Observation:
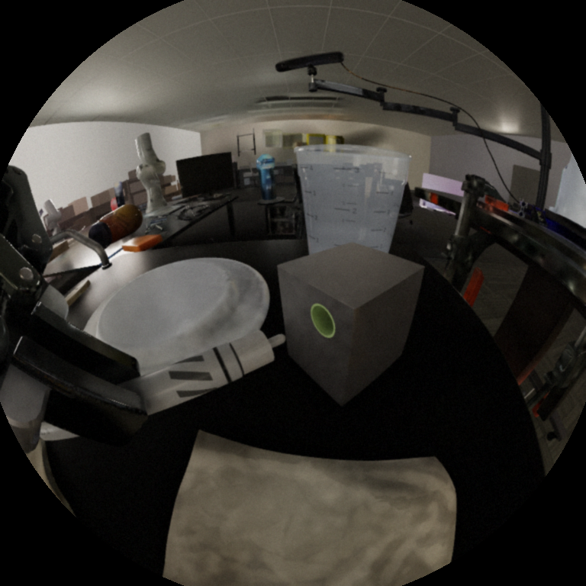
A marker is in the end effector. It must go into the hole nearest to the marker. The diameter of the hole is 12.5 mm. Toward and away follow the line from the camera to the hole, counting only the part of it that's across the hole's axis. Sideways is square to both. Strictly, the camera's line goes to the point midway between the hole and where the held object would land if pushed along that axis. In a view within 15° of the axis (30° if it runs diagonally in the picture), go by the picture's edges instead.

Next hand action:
Move the marker 1 mm toward the bottom of the picture and 3 mm to the far side. Then guide it straight in.
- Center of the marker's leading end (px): [284, 336]
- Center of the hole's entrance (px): [322, 320]
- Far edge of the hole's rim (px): [315, 324]
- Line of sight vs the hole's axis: 59°
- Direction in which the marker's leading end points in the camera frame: [0.83, -0.32, 0.45]
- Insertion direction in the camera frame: [0.82, -0.34, 0.45]
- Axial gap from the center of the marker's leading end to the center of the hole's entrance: 17 mm
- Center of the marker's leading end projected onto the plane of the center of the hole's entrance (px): [324, 316]
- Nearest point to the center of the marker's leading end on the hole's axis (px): [283, 340]
